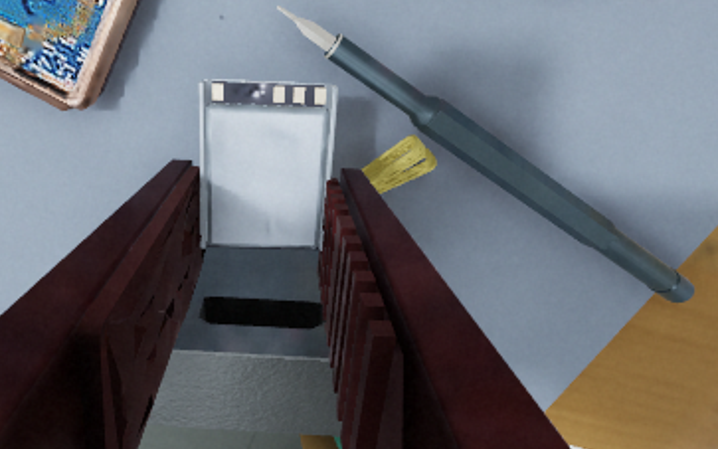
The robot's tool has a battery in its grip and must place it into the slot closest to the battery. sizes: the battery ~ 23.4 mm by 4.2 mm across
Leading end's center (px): [263, 247]
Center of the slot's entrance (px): [261, 312]
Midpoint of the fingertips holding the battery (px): [264, 219]
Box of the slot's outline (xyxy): [196, 295, 324, 330]
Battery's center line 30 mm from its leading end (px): [268, 88]
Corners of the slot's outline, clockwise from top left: [204, 295], [321, 302], [324, 330], [196, 323]
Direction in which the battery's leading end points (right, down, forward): [-0.04, 0.96, 0.28]
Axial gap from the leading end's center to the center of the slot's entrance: 21 mm
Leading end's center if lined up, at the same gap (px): [264, 233]
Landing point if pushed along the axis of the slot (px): [260, 329]

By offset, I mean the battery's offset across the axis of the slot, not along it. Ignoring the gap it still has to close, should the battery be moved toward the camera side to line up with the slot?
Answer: No

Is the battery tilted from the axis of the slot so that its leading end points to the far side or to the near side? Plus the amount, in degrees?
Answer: Near side, 9°

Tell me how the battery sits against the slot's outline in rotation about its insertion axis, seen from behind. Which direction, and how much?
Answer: Counterclockwise, 3 degrees

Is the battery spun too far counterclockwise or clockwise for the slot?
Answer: Counterclockwise
